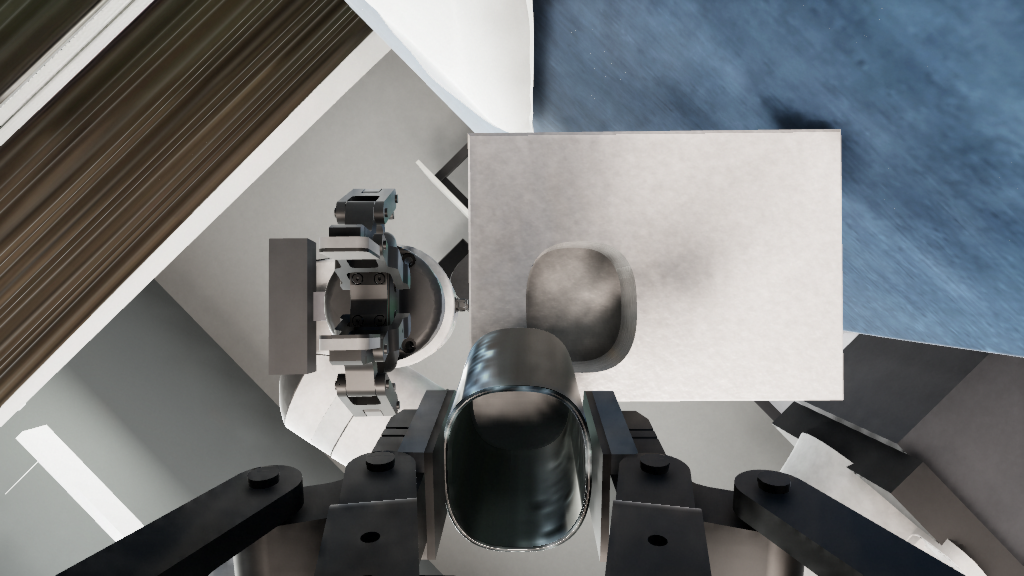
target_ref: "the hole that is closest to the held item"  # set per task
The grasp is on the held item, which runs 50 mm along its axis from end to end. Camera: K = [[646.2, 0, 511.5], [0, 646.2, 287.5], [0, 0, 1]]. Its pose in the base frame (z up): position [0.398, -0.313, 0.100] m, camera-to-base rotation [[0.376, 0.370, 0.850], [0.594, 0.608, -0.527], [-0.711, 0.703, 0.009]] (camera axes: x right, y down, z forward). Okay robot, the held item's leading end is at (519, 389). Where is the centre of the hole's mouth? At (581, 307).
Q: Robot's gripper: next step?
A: Swing the held item's back end 11° toward the top of the picture, pivoting on its leading end. Shift the held item 18.3 mm to the right and 23.5 mm toward the top of the picture. Then guide it straight in.
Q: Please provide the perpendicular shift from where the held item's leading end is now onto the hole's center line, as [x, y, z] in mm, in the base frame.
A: [-2.0, -3.3, -29.5]
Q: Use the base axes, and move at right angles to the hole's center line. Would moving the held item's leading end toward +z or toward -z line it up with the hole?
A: -z
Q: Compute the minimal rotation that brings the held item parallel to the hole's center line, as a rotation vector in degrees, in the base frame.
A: [-4, -7, 8]
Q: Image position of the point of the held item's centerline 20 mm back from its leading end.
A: (518, 417)
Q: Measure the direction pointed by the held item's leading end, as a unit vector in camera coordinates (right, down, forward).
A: [0.02, -0.19, 0.98]
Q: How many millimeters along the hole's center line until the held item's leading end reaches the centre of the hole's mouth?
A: Hard to tell from nearly end-on: probably 0 to 11 mm. A look from the side would help.
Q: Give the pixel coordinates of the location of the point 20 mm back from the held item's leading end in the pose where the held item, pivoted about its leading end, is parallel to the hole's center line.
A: (518, 402)
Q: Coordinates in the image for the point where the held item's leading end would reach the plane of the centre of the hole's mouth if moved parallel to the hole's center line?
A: (519, 386)
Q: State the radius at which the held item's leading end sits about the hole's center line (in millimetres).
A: 29.7
